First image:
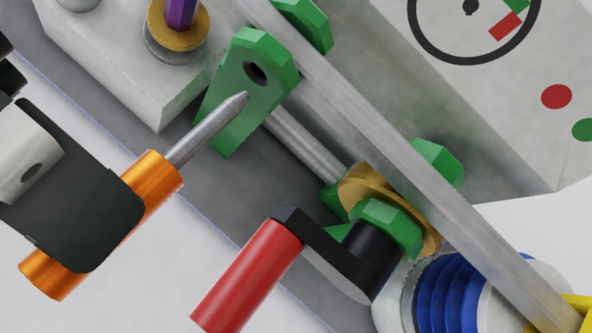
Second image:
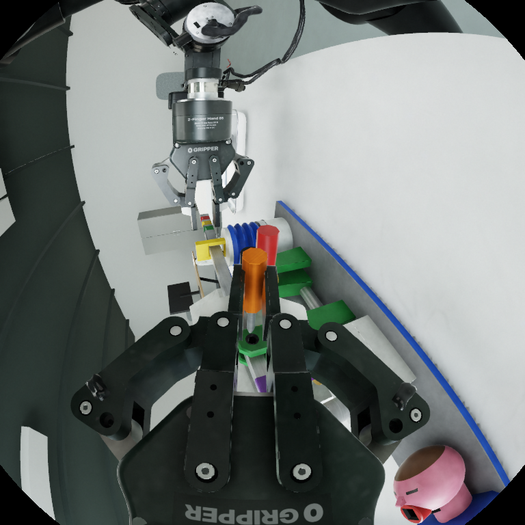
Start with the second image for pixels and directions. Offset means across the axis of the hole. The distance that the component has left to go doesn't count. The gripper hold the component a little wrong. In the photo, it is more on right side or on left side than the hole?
Left side
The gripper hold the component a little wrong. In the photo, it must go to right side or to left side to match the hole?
Right side
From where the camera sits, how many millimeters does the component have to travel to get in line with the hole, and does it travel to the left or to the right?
1.8 mm, to the right
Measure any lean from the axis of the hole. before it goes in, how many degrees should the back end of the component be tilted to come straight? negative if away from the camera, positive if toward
-3°
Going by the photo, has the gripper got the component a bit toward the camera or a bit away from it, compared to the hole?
A bit away from the camera, 2.2 mm.
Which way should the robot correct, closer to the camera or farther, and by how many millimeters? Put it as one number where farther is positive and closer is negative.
-2.2 mm
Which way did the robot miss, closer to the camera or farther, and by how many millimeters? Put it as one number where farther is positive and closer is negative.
+2.2 mm
